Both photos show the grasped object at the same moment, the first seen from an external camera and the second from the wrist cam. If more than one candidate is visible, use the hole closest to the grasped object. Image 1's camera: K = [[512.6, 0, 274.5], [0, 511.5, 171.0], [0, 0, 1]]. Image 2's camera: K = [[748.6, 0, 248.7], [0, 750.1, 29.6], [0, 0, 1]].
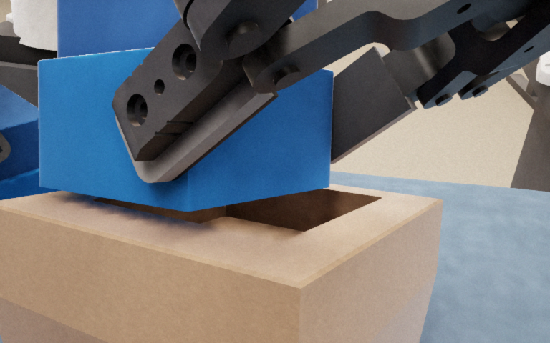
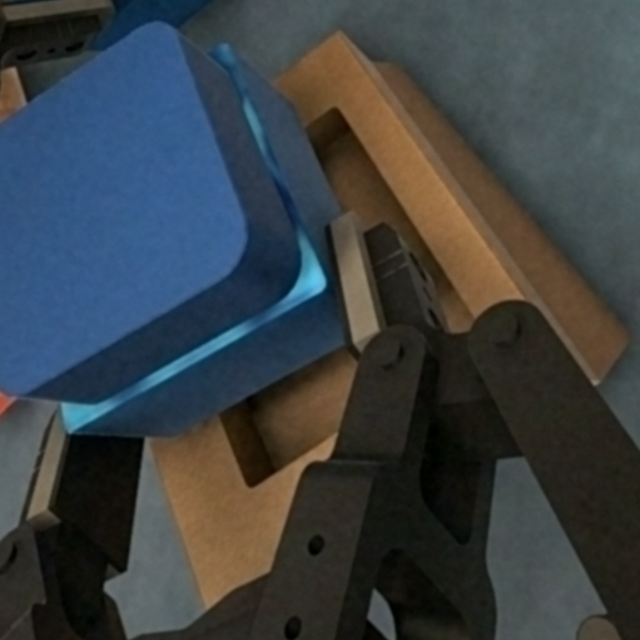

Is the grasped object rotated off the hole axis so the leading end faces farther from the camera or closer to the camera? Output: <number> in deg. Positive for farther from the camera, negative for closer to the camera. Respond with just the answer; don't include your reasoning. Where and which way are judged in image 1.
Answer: -3
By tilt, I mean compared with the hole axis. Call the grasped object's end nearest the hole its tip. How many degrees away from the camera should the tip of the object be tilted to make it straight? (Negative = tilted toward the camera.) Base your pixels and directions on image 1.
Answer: 3°
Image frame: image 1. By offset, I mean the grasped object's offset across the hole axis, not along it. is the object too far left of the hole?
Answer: yes
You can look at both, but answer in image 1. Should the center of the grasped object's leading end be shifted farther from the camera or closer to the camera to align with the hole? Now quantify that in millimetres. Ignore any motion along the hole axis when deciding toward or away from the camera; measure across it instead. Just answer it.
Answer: 0.2 mm farther
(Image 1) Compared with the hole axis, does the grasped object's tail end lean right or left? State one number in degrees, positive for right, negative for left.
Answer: -1
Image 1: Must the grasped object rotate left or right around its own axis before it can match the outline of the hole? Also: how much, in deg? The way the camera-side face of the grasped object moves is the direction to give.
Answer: 5° right
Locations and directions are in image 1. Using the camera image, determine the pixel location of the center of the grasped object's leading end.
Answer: [190, 186]
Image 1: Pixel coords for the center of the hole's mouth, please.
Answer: [246, 198]
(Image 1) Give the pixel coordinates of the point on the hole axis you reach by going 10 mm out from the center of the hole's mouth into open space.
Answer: [247, 167]
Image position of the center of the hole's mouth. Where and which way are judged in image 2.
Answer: [295, 283]
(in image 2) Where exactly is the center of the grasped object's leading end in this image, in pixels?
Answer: [232, 257]
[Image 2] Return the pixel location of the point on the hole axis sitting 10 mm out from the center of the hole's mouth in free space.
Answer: [277, 277]
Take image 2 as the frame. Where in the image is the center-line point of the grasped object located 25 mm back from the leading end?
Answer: [180, 234]
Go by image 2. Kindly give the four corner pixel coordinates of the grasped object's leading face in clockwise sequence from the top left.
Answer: [110, 211], [290, 97], [393, 318], [166, 441]
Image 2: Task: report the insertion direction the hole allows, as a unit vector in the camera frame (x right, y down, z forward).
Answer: [0.48, 0.39, 0.79]
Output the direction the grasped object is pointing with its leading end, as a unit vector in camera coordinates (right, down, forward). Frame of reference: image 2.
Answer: [0.47, 0.45, 0.76]
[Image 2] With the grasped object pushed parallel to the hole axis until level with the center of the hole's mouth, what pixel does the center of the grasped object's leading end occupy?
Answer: [239, 259]
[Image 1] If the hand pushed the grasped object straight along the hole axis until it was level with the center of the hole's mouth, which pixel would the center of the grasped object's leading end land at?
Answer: [190, 197]
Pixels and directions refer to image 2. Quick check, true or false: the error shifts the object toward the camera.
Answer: False
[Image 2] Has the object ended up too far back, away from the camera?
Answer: Yes
